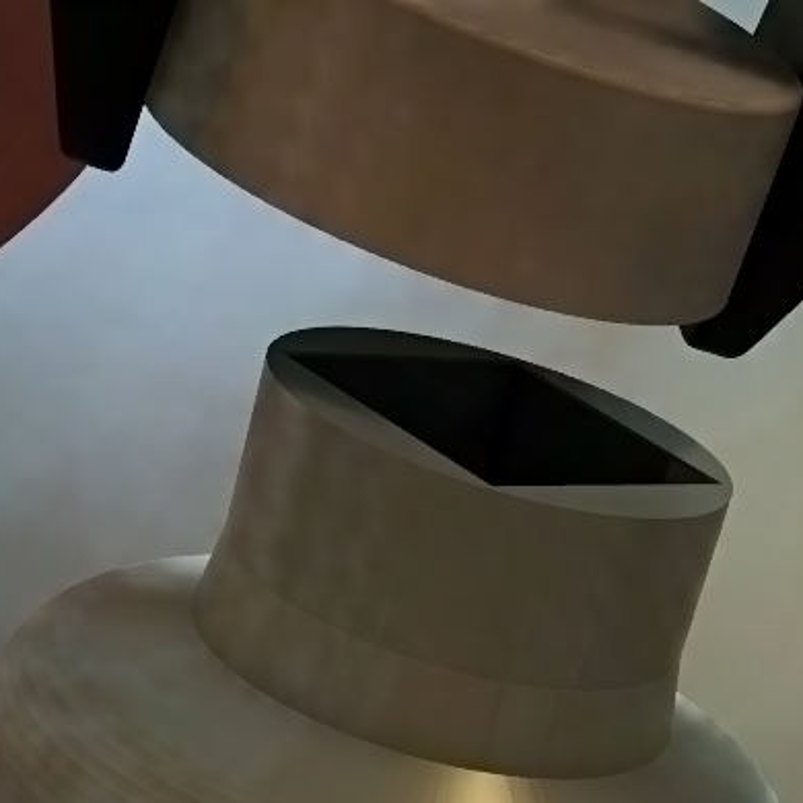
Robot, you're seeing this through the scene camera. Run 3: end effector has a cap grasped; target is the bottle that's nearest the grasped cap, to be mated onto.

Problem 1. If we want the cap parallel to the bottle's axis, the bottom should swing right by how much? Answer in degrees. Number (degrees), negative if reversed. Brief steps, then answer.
Bottom at [443, 186]
10 mm back along its center line: [491, 38]
If it were straight, that would be at [482, 33]
The difference has a component of 9.4 px right
At about 16.13 px/mm, that's 9.4 / 16.13 = 0.6 mm
Its rear end leans asin(0.6 / 10) = 3° that way, so its bottom points left
=> +3
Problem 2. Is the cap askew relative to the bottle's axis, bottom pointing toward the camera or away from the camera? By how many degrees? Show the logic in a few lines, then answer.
Bottom at [443, 186]
10 mm back along its center line: [491, 38]
If it were straight, that would be at [482, 33]
The difference has a component of 1.3 px toward the camera
At about 2.57 px/mm, that's 1.3 / 2.57 = 0.5 mm
Its rear end leans asin(0.5 / 10) = 3° that way, so its bottom points away from the camera
=> Away, 3°
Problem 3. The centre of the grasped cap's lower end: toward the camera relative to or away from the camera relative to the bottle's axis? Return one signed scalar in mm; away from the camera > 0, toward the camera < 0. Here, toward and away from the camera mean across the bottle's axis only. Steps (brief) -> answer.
Bottom at [443, 186], bottle at [504, 418]
Gap along the axis ≈ 11.6 mm
Pushed straight on, it lands at [399, 355]
Its miss has a component of 30.2 px away from the camera
Scale that way ≈ 4.14 px/mm
Offset = 30.2 / 4.14 = 7.3 mm
=> +7.3
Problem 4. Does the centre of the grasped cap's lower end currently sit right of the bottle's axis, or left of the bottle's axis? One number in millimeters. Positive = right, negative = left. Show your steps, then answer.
Bottom at [443, 186], bottle at [504, 418]
Gap along the axis ≈ 11.6 mm
Pushed straight on, it lands at [399, 355]
Its miss has a component of 117.6 px left
Scale that way ≈ 15.47 px/mm
Offset = 117.6 / 15.47 = 7.6 mm
=> -7.6
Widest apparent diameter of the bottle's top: 488 px
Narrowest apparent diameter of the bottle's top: 133 px
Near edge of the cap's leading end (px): [413, 269]
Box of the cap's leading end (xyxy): [141, 57, 726, 326]
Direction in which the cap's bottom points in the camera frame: [-0.37, 0.81, 0.45]
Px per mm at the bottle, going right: 15.6
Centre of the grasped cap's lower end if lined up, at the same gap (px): [552, 246]
